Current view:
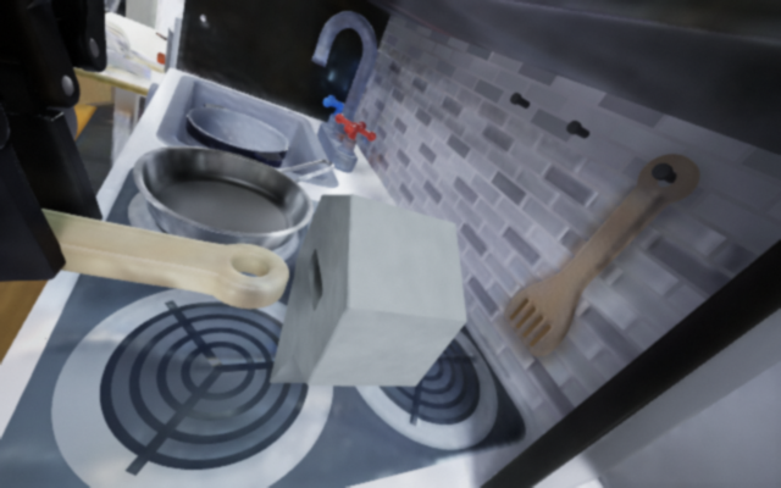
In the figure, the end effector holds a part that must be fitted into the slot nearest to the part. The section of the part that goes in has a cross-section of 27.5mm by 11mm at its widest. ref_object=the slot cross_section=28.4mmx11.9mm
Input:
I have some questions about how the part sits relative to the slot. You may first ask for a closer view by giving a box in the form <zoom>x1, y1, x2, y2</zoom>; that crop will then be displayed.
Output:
<zoom>0, 38, 450, 488</zoom>
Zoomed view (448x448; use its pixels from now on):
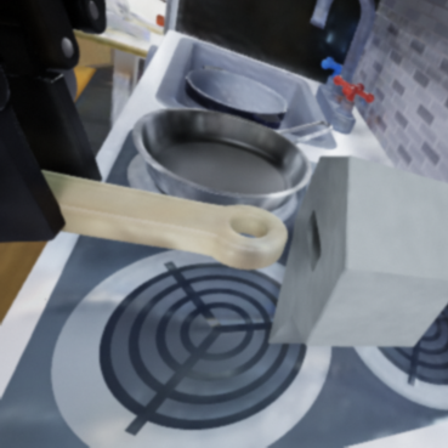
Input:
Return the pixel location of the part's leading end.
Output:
(285,242)
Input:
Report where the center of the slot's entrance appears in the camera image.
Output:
(313,239)
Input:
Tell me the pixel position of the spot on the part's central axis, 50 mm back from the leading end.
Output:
(130,216)
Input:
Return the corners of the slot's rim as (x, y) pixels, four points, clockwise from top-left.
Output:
(314,207), (322,252), (311,274), (306,227)
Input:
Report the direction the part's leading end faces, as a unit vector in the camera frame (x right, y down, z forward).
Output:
[0.89, 0.22, 0.40]
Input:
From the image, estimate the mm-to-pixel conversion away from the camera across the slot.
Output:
0.7
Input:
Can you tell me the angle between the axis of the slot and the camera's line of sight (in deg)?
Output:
74°
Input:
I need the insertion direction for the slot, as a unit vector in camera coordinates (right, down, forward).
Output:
[0.87, 0.20, 0.46]
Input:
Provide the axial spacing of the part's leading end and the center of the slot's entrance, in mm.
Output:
11.7 mm
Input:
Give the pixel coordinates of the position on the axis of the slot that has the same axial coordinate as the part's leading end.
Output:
(284,234)
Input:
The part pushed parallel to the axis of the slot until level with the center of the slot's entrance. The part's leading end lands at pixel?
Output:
(314,246)
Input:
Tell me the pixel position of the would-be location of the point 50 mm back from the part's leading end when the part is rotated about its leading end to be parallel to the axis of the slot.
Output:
(126,220)
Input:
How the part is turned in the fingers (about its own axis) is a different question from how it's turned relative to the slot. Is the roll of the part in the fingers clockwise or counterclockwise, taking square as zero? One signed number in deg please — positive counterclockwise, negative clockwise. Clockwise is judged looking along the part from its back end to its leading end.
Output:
6
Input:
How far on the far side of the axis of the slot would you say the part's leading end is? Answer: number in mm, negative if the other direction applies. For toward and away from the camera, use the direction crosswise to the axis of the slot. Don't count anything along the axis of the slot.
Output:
-4.1
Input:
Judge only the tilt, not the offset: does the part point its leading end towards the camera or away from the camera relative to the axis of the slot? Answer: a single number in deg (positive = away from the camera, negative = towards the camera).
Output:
-4
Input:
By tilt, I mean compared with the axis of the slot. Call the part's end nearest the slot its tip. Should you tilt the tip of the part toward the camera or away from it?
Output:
away
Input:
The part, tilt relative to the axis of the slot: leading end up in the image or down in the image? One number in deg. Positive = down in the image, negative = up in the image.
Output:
1
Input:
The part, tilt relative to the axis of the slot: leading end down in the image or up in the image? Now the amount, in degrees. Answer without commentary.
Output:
Down, 1°
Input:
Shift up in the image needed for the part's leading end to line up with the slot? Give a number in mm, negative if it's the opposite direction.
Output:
3.1
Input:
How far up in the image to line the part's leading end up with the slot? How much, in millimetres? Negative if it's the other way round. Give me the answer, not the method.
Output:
3.1
